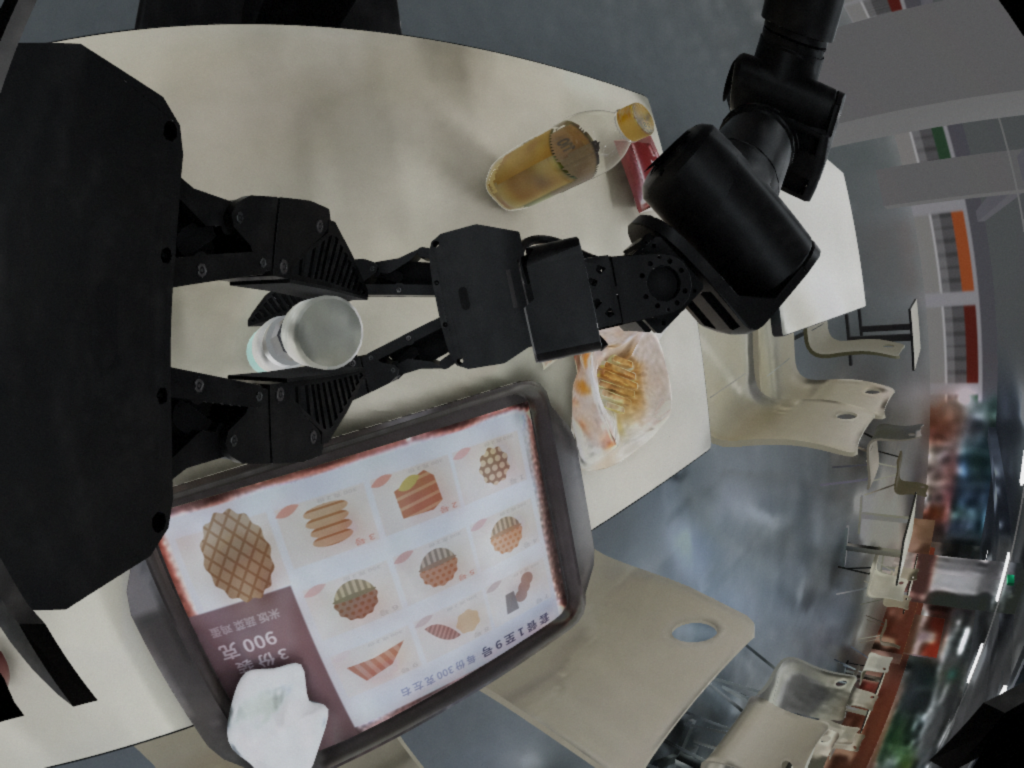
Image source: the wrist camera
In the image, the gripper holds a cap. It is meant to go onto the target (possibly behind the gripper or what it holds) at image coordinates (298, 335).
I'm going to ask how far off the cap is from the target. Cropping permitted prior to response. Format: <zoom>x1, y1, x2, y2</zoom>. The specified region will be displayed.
<zoom>240, 310, 360, 430</zoom>
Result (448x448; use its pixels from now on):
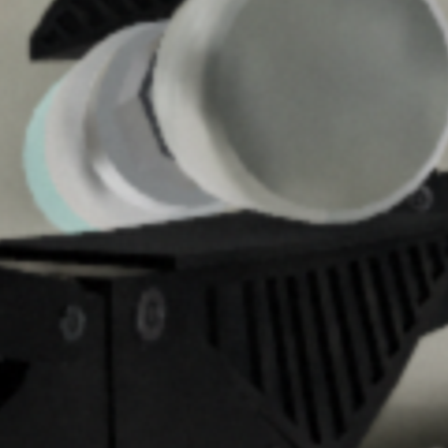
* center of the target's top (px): [219, 94]
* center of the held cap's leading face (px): [273, 84]
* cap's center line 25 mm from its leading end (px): [335, 84]
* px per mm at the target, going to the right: 6.4
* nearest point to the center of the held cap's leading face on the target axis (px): [311, 43]
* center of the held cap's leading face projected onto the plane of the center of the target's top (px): [187, 128]
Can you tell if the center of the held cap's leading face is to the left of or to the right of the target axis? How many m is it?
left, 0.0047 m
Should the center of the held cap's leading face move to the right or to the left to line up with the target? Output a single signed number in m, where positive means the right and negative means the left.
+0.0047
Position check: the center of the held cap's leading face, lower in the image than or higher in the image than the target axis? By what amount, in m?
lower, 0.0053 m
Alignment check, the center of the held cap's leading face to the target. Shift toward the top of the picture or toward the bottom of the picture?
up
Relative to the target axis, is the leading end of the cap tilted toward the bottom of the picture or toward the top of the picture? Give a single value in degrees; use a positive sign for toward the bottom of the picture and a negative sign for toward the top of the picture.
-7
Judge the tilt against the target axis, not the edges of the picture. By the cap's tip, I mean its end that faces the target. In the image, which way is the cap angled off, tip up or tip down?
Tip up
